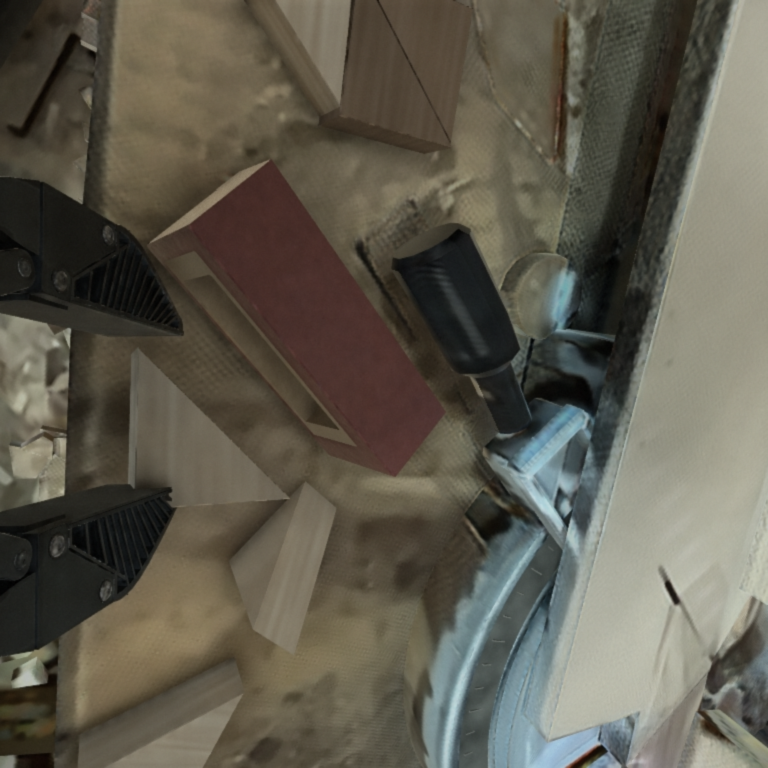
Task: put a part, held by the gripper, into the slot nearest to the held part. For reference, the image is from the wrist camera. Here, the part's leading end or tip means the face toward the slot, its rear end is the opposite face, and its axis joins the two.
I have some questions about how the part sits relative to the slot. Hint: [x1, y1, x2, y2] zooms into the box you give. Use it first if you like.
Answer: [170, 240, 500, 570]
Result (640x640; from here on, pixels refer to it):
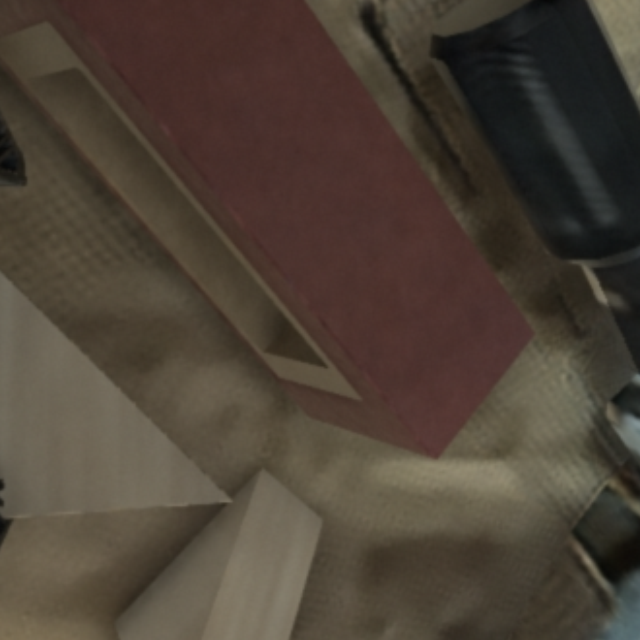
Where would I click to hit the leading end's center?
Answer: (80, 361)
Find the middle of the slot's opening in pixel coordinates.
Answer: (182, 228)
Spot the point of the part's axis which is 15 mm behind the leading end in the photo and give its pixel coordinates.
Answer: (16, 423)
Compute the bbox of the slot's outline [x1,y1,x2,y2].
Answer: [26, 66, 330, 369]
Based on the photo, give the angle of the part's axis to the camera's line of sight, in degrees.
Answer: 83 degrees
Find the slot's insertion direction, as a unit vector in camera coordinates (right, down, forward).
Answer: [0.60, -0.70, 0.39]
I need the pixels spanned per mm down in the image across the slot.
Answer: 5.3
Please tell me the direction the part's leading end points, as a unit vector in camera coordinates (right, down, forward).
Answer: [0.62, -0.69, 0.38]
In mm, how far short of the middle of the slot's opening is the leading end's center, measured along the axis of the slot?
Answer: 31.4 mm
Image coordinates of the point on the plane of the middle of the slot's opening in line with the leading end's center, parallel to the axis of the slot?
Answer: (199, 241)
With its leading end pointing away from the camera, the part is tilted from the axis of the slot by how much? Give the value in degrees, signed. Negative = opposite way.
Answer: -1
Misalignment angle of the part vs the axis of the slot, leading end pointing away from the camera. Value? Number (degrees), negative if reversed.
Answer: -1
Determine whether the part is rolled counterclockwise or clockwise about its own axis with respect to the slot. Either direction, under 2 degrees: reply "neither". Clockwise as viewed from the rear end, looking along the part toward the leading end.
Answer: Counterclockwise
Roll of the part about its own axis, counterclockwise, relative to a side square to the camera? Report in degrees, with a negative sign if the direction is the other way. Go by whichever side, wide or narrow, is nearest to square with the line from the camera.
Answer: -9
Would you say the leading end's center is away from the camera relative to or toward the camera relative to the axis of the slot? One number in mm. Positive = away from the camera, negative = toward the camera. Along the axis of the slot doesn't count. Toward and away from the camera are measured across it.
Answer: -1.7
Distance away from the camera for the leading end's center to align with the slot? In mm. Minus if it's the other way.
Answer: 1.7
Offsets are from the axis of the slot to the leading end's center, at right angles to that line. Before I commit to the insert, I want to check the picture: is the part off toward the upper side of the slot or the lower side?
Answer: It's off toward the lower side in the picture.
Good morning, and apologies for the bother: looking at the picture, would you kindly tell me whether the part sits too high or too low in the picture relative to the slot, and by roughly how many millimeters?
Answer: Too low, by 4.0 mm
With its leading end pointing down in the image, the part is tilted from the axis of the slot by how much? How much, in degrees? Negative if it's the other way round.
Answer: 1
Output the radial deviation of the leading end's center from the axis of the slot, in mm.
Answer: 4.3 mm
